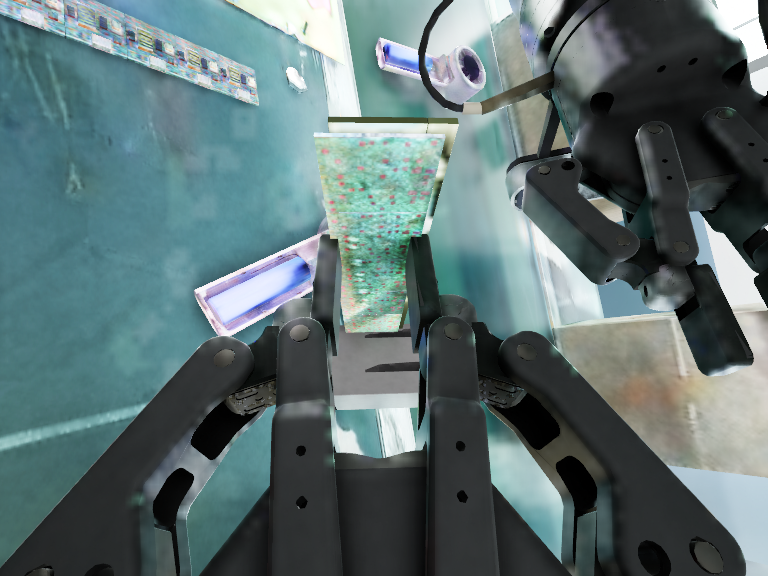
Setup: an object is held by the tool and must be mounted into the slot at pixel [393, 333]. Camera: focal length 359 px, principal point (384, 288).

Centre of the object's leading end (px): (374, 328)
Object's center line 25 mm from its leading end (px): (375, 313)
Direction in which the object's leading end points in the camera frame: [-0.04, 0.43, 0.90]
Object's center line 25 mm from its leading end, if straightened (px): (375, 312)
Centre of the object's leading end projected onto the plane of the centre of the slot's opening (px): (374, 329)

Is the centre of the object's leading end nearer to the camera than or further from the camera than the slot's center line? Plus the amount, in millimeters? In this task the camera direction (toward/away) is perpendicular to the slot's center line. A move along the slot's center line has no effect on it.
0.8 mm further

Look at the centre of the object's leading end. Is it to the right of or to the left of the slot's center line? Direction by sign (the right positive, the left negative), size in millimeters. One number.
-11.9

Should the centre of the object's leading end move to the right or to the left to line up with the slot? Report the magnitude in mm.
11.9 mm right

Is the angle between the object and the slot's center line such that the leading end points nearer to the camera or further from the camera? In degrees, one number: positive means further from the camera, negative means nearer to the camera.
+1

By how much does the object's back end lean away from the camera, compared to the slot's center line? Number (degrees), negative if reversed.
-1

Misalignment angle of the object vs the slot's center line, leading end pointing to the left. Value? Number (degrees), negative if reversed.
0
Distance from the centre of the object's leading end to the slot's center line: 11.9 mm
